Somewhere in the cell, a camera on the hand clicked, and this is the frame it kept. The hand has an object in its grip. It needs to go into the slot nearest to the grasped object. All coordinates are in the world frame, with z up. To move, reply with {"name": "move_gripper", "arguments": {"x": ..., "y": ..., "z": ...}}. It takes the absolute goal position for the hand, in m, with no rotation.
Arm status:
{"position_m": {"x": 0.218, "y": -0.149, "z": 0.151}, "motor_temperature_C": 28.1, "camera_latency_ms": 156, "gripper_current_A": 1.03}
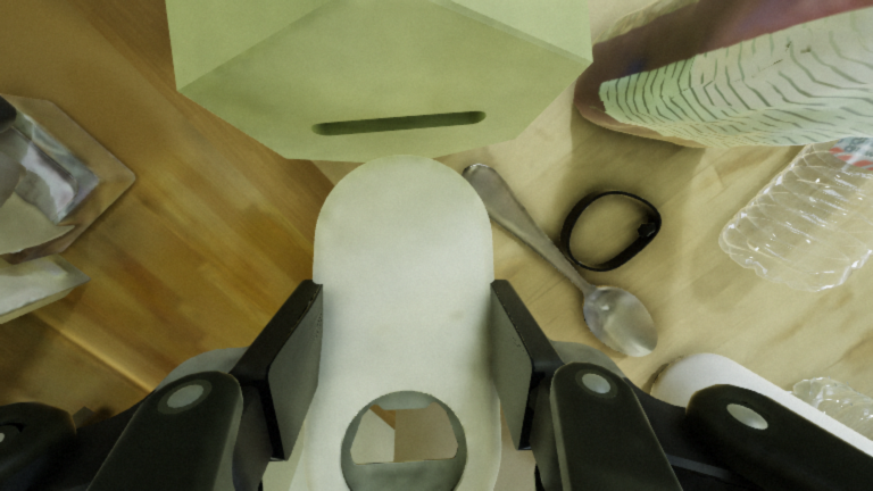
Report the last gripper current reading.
1.03 A
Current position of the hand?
{"x": 0.218, "y": -0.149, "z": 0.151}
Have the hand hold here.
{"name": "move_gripper", "arguments": {"x": 0.218, "y": -0.149, "z": 0.151}}
